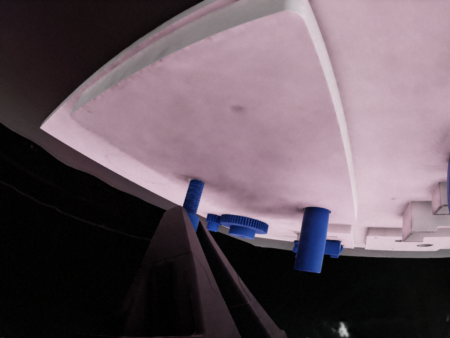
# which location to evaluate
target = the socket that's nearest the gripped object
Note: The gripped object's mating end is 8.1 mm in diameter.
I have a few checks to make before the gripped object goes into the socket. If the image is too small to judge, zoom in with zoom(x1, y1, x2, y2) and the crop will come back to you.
zoom(140, 150, 240, 250)
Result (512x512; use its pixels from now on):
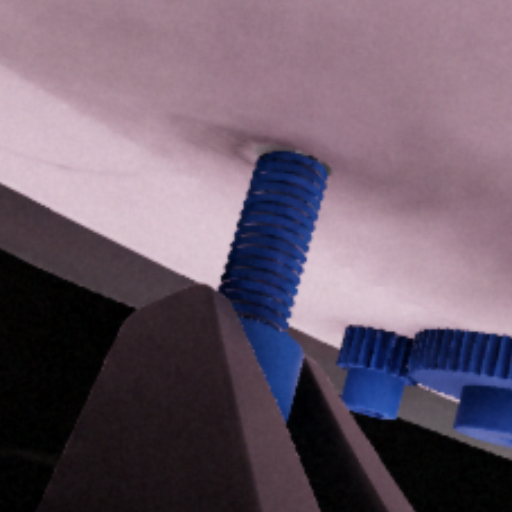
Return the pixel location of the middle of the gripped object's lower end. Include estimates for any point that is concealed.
[292, 169]
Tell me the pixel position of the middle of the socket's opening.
[292, 162]
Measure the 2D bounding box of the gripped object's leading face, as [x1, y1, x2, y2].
[256, 149, 328, 187]
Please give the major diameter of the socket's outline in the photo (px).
80 px
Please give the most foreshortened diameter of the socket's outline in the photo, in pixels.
22 px
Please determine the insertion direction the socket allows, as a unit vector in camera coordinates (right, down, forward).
[0.24, -0.90, 0.36]
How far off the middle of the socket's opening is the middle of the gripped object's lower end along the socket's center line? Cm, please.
0.2 cm
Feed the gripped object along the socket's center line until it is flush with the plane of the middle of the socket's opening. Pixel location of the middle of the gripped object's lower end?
[296, 156]
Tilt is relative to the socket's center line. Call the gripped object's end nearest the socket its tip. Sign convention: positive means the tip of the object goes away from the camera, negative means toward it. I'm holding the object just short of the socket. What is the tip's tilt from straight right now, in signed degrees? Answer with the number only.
11
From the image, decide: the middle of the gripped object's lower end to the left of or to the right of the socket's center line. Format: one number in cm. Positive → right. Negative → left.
0.0
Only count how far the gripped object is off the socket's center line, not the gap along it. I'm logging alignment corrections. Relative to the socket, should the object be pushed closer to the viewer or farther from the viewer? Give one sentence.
It should be pushed farther from the viewer.
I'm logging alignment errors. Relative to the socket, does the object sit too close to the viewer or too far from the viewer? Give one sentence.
It sits too close to the viewer.
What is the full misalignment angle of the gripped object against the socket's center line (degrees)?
11°
